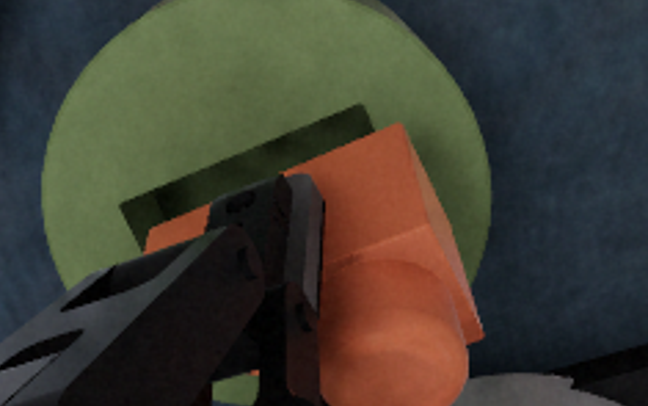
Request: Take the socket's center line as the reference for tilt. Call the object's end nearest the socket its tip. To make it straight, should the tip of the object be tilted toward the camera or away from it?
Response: The tip should be tilted 14° away from the camera.

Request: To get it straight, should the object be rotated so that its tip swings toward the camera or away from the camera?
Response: Away from the camera

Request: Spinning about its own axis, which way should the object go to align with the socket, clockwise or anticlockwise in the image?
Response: It should go clockwise.

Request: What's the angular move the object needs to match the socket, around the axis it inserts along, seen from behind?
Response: 3 degrees clockwise

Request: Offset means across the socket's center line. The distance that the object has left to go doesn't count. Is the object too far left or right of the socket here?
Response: right

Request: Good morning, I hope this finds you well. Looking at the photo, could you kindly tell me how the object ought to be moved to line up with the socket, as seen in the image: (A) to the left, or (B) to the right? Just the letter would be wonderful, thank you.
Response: A

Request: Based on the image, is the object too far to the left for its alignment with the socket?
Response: No

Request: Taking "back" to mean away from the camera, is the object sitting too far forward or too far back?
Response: too far forward

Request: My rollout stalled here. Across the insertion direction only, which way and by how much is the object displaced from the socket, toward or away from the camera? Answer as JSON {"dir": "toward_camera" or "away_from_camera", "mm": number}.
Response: {"dir": "toward_camera", "mm": 2}
